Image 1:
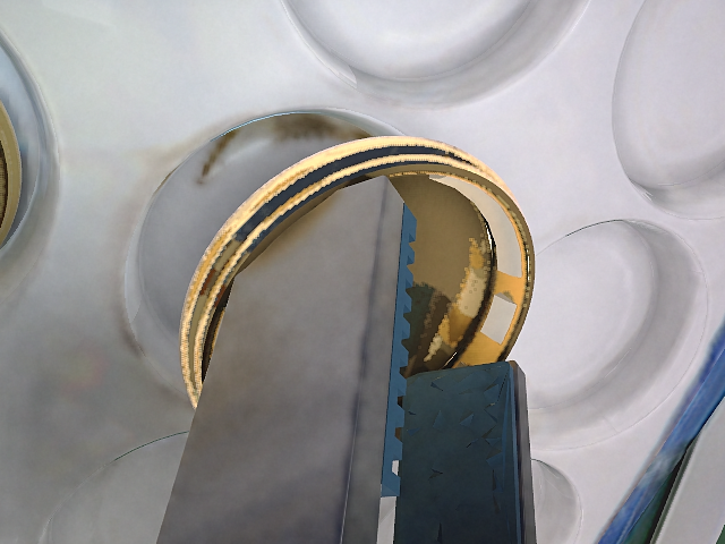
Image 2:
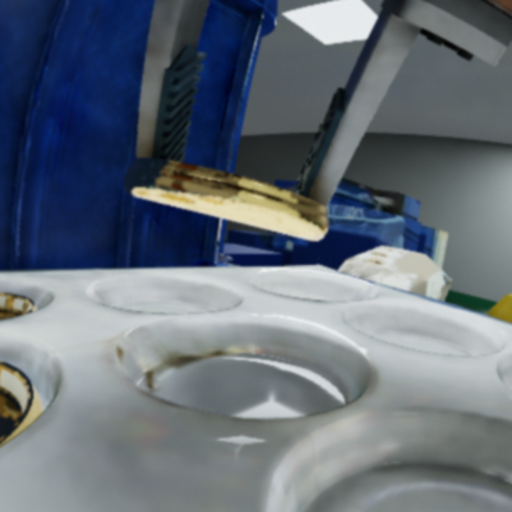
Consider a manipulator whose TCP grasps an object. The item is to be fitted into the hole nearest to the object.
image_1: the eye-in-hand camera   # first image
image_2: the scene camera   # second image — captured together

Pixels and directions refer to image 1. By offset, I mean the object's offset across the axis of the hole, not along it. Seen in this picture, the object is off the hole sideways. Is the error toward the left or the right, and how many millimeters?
Toward the left, 1.3 mm
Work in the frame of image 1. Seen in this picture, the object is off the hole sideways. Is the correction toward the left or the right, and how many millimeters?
Toward the right, 1.3 mm
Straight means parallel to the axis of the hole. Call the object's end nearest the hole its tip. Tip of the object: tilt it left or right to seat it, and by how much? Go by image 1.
Right by 5.4°
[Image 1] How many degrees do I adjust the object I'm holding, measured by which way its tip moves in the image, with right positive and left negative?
5.4°
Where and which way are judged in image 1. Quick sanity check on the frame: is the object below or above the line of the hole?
Above
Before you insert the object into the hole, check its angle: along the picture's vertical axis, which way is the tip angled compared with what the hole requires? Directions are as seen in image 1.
Up
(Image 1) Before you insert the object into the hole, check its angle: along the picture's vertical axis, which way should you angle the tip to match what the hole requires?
Down
